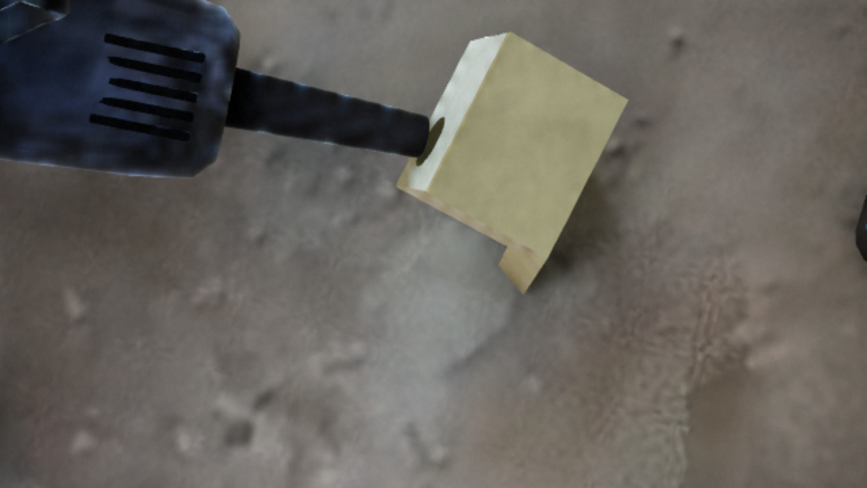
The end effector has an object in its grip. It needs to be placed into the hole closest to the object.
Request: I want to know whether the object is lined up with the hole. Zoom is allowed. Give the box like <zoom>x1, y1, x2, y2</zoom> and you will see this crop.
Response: <zoom>260, 20, 460, 220</zoom>
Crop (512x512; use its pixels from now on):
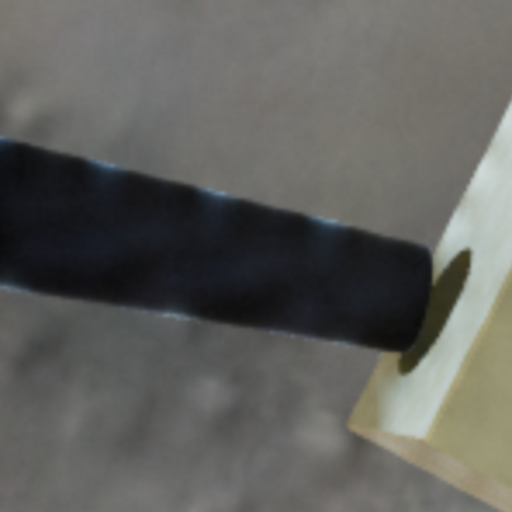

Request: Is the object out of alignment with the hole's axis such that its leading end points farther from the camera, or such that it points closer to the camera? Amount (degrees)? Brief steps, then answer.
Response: If it were straight, the object would be seen about 78° from end-on
It's seen about 79° from end-on
Its tail end leans 79 - 78 = 1° farther from the camera, so its leading end points closer to the camera
=> 1° closer

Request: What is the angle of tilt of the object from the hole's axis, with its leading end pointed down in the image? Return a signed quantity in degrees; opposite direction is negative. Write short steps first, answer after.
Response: Leading end at (420, 300)
30 mm back along its center line: (143, 243)
If it were straight, that would be at (172, 164)
The difference has a component of 83.3 px down in the image
At about 9.66 px/mm, that's 83.3 / 9.66 = 8.6 mm
Its tail end leans asin(8.6 / 30) = 17° that way, so its leading end points up in the image
=> -17

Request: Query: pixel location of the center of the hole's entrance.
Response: (435, 311)

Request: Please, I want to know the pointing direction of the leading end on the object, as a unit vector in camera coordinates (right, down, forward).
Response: [0.96, 0.18, 0.21]

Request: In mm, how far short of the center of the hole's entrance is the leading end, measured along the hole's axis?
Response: 1.9 mm

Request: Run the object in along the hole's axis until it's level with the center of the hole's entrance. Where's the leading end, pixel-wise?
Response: (435, 309)
